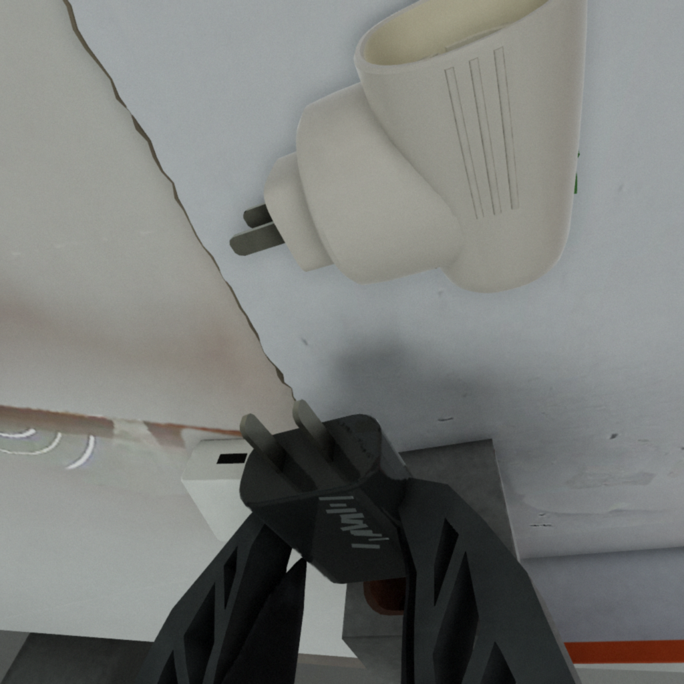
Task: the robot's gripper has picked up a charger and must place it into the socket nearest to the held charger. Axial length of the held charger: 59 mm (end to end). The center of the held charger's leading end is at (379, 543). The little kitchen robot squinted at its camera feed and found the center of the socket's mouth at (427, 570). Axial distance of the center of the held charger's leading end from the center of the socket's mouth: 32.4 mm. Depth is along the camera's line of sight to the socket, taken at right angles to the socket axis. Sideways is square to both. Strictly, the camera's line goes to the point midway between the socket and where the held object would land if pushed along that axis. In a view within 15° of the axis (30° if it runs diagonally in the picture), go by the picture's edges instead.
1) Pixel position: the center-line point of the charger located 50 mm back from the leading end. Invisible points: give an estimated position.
(290, 438)
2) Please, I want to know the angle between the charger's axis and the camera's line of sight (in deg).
33.6 degrees
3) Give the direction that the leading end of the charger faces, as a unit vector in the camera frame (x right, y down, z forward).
[0.43, 0.71, 0.56]
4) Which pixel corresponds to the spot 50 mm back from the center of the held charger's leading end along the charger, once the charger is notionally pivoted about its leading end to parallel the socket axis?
(311, 423)
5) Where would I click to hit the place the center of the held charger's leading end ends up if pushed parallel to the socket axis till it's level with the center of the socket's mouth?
(410, 597)
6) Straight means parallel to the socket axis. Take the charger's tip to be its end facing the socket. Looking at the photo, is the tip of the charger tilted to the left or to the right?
To the right.
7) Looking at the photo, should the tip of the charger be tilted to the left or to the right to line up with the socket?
To the left.
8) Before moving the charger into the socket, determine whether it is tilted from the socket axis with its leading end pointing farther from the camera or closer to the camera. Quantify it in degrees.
farther, 0.9 degrees
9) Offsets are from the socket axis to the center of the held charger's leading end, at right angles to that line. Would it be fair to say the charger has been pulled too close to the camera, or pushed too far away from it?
pulled
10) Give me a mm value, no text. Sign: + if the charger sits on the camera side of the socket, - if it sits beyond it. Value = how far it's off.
4.4
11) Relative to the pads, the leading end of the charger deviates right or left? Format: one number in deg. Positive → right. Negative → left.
-0.2
